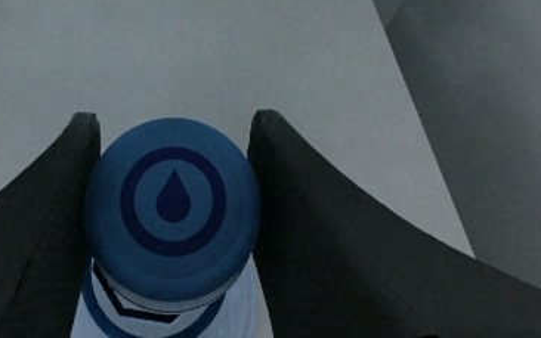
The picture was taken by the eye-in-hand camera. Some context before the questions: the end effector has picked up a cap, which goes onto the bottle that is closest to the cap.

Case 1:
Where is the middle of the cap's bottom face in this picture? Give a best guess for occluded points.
(171, 218)
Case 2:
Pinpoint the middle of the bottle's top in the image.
(155, 251)
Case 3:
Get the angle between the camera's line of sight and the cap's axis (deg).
14°
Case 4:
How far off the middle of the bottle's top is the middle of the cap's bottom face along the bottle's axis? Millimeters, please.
Hard to tell when looking along the axis: about 6 to 20 mm. A side view would settle it.
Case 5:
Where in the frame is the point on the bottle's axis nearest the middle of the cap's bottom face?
(154, 239)
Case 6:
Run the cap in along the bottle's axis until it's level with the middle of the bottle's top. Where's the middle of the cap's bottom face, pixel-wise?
(170, 231)
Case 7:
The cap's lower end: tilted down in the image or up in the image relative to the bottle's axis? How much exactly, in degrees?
Down, 1°
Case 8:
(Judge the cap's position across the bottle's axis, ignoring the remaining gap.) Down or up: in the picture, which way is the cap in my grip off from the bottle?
up
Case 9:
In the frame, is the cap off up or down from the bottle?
up
